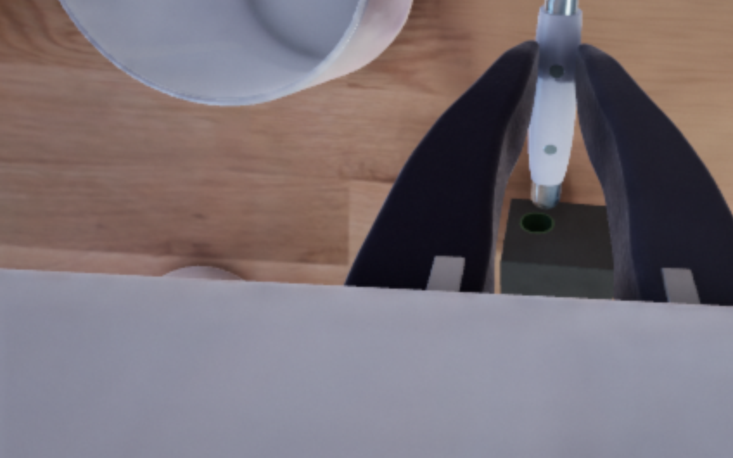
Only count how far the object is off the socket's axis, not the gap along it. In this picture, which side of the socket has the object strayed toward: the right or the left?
It has strayed toward the right.
